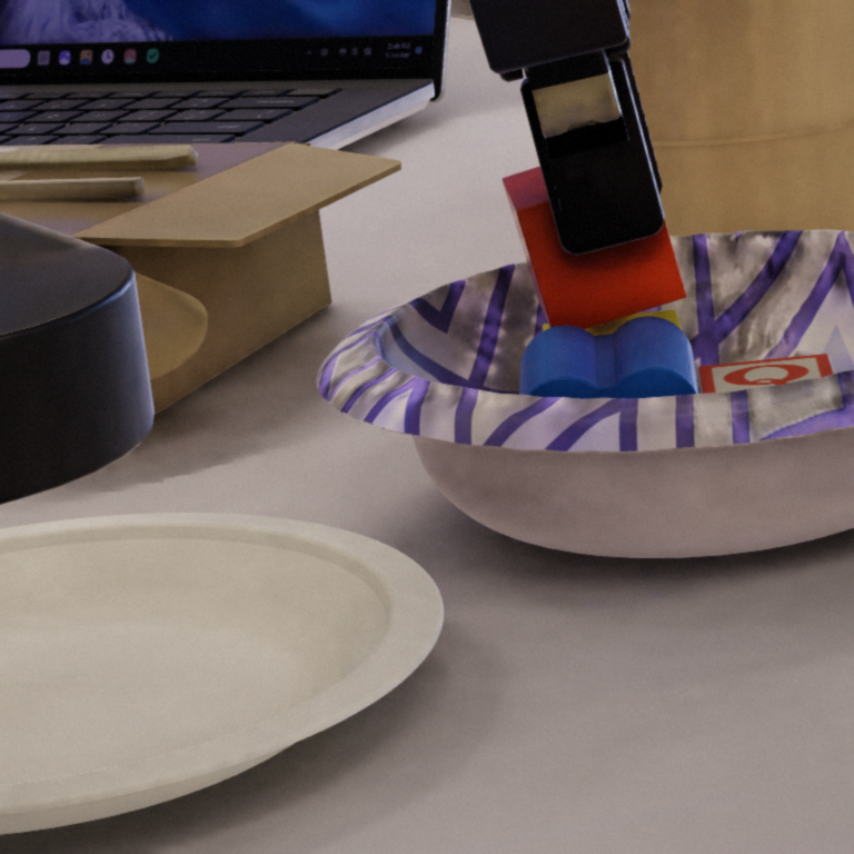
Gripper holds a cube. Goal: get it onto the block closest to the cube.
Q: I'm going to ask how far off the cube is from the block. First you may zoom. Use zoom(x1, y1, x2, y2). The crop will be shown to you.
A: zoom(450, 200, 750, 500)
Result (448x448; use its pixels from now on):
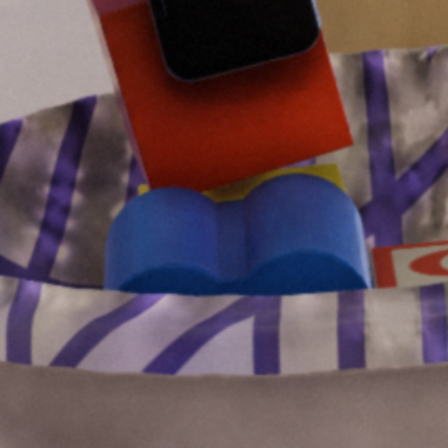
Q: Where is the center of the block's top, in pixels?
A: (242, 197)
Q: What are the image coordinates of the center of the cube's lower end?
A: (241, 148)
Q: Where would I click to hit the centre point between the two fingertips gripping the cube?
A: (243, 39)
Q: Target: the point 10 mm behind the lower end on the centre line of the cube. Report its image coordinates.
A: (222, 83)
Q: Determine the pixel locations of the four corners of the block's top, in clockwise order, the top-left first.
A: (136, 183), (338, 160), (354, 212), (143, 236)
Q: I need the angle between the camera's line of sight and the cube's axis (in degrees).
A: 73
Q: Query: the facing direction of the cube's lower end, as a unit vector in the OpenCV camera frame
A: [0.29, 0.90, 0.32]
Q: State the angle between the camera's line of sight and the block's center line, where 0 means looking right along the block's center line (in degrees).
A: 75
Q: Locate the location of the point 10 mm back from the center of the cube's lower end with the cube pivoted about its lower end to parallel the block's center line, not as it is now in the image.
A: (234, 80)
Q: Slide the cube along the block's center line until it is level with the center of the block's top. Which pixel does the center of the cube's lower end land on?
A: (245, 190)
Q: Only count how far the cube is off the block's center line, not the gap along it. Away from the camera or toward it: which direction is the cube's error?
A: Away from the camera.
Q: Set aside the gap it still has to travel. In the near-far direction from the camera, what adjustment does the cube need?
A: Move it nearer the camera.
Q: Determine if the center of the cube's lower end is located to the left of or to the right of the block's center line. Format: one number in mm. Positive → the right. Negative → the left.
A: 0.5
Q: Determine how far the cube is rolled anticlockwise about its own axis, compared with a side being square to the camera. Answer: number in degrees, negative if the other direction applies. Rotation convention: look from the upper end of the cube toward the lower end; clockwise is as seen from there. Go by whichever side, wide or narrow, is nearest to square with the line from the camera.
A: 3
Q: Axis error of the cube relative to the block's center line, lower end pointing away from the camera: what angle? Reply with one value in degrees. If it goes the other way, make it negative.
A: 3
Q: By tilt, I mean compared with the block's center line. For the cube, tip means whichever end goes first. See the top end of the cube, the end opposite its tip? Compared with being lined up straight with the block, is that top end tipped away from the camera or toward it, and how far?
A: Toward the camera, 3 degrees.
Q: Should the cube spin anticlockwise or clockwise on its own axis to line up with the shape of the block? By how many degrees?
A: 4° clockwise
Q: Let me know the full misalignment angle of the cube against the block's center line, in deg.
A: 10
